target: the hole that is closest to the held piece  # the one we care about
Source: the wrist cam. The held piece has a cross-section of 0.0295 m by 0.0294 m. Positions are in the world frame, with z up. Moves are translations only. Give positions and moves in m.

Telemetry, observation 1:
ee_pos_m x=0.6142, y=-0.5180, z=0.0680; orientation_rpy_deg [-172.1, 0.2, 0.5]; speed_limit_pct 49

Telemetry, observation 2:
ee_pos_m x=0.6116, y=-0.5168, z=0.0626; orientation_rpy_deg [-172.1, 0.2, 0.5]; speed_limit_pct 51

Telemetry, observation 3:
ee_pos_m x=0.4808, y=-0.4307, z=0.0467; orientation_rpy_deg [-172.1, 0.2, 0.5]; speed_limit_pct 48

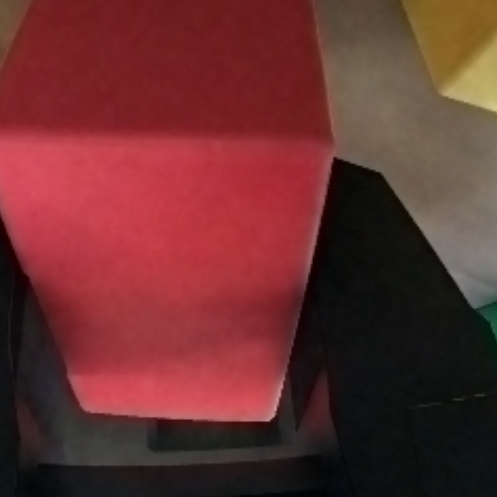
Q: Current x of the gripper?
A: 0.4808 m
